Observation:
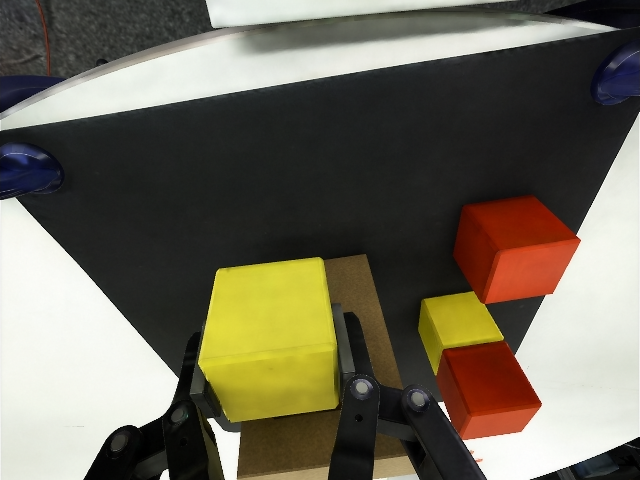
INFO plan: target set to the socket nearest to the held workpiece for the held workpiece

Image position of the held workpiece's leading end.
x=283, y=365

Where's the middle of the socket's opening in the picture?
x=309, y=365

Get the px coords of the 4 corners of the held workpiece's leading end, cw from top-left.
x=238, y=330, x=325, y=320, x=338, y=409, x=228, y=424

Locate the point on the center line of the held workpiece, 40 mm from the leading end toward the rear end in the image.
x=270, y=315

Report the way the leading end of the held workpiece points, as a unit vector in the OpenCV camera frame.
[0.06, 0.77, 0.63]

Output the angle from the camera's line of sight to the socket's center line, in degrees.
29°

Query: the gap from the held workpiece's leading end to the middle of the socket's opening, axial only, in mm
23.2 mm

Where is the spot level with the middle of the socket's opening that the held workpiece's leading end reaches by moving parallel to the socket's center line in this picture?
x=291, y=386

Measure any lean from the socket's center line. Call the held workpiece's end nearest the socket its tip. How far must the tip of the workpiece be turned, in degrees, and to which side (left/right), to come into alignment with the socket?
4 degrees, right

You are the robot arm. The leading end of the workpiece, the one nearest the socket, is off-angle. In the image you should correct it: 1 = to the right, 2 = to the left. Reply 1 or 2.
1

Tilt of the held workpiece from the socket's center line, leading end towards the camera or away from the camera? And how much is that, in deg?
towards, 1°

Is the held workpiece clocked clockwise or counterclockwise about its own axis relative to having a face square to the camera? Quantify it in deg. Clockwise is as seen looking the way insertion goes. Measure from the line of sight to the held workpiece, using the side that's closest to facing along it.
clockwise, 12°

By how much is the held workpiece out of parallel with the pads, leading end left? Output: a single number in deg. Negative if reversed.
0

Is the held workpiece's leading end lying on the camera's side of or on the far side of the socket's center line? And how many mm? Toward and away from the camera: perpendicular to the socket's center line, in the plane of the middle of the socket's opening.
camera's side, 7.5 mm

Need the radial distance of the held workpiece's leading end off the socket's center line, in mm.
15.3 mm
